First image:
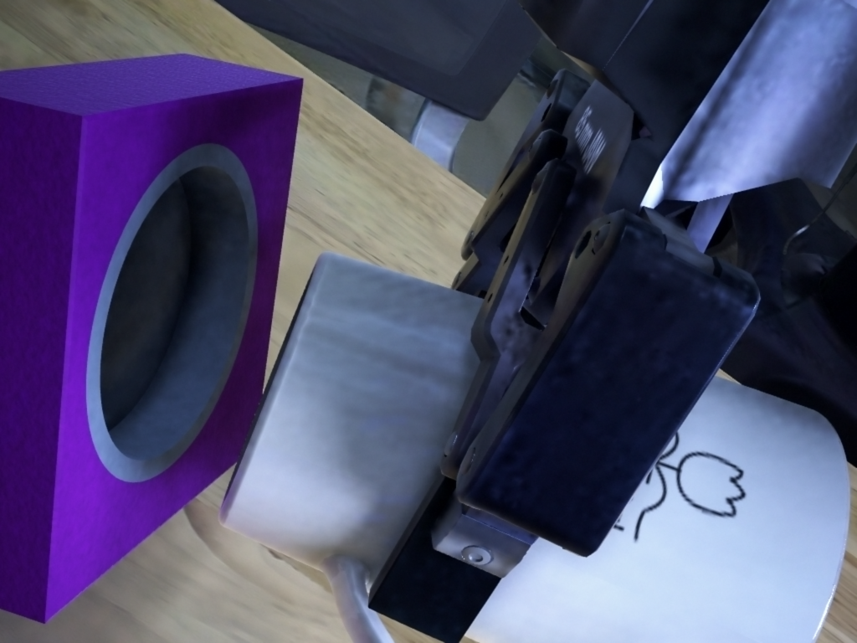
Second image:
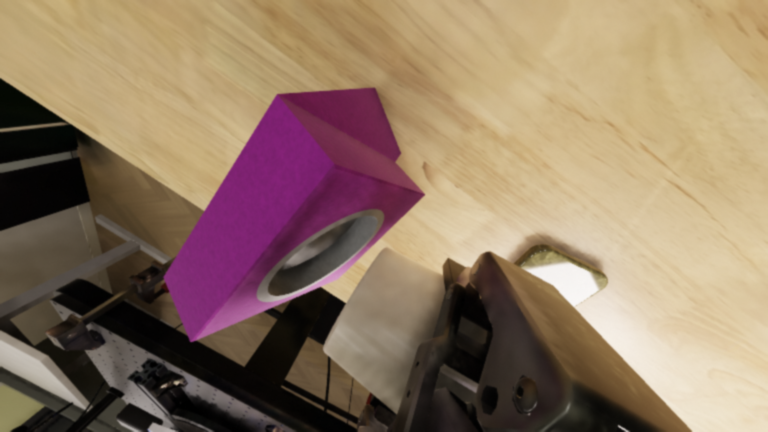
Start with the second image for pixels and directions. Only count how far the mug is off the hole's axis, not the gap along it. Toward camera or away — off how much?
10.8 mm away from the camera.

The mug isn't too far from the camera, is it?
Yes, it is.

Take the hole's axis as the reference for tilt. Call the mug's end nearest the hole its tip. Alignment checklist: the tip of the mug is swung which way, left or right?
left

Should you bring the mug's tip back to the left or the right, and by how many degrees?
The right, 21°
